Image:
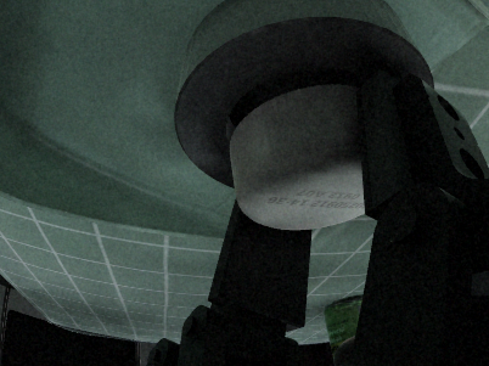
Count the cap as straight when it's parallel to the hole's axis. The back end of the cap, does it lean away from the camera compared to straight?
Yes
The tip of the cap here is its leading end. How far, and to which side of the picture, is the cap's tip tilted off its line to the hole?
3° to the left
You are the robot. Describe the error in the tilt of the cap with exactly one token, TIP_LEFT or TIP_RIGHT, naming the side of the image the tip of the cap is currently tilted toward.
TIP_LEFT
